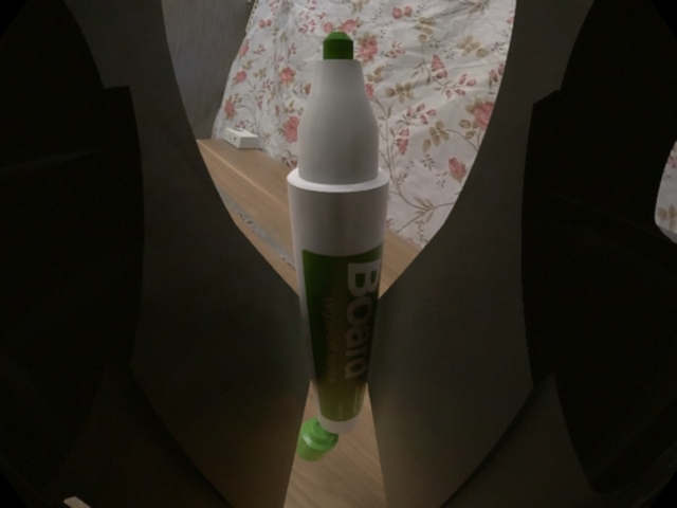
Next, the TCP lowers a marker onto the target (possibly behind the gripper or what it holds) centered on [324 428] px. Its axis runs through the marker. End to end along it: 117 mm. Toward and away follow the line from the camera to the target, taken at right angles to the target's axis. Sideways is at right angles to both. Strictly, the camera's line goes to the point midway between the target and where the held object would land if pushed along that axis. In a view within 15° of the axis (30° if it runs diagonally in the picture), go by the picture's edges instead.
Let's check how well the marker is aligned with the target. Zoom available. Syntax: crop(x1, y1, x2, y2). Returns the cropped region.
crop(290, 340, 420, 470)
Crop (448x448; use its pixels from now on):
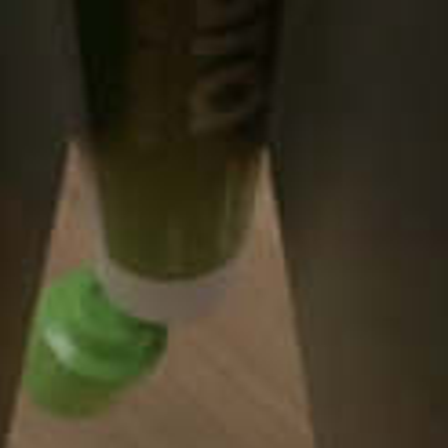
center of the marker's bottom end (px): (170, 260)
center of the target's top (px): (118, 304)
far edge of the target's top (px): (140, 273)
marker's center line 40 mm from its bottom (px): (169, 70)
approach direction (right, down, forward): [-0.27, 0.81, 0.52]
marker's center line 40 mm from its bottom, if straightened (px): (297, 75)
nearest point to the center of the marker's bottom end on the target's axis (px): (134, 281)
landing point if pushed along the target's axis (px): (152, 284)
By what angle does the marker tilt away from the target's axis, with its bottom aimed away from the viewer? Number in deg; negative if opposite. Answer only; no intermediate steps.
8
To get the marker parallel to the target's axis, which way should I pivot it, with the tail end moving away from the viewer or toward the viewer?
away
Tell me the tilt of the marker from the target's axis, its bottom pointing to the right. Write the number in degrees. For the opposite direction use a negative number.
13
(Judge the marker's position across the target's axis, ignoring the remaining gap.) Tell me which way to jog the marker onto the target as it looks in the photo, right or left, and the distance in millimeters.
Left, 2 millimeters
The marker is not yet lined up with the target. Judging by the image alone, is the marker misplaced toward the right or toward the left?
Toward the right
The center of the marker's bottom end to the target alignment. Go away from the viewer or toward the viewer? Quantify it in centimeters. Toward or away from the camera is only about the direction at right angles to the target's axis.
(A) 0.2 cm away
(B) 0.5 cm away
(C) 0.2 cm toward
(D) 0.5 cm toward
D
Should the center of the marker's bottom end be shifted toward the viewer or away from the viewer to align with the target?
toward
